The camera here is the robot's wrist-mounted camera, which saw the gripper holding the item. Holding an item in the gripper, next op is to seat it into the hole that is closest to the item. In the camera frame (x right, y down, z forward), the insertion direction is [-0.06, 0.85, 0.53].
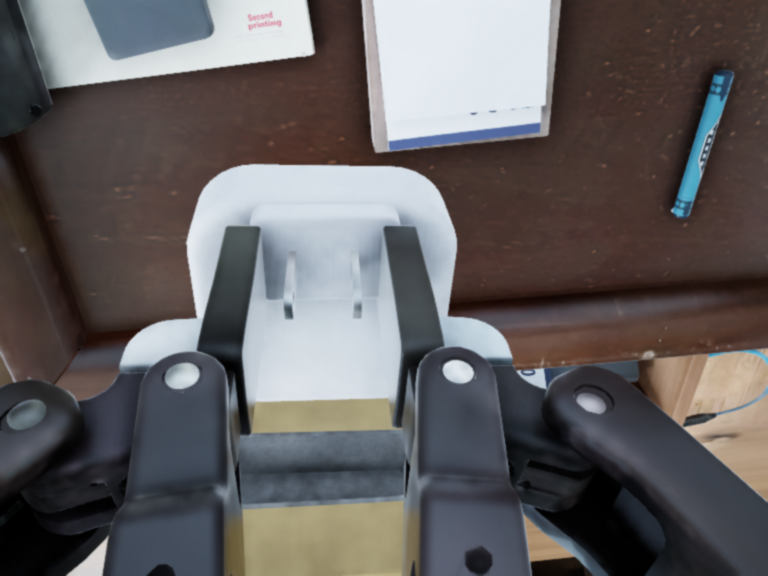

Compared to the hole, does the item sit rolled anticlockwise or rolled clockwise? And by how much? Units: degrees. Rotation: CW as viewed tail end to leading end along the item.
0 deg
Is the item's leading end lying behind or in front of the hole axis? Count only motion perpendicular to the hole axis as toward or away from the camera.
in front
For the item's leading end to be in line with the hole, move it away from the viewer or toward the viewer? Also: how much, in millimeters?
away, 2.5 mm
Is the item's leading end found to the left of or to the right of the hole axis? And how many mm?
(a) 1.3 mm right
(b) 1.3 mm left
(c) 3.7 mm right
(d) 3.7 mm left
c
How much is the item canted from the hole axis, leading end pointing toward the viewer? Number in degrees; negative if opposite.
-6
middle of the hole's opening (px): (311, 466)
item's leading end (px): (323, 374)
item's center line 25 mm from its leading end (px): (323, 306)
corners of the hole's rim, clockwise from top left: (212, 438), (408, 433), (419, 497), (198, 506)
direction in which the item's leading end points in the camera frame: [-0.06, 0.78, 0.62]
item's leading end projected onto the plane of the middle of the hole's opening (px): (323, 472)
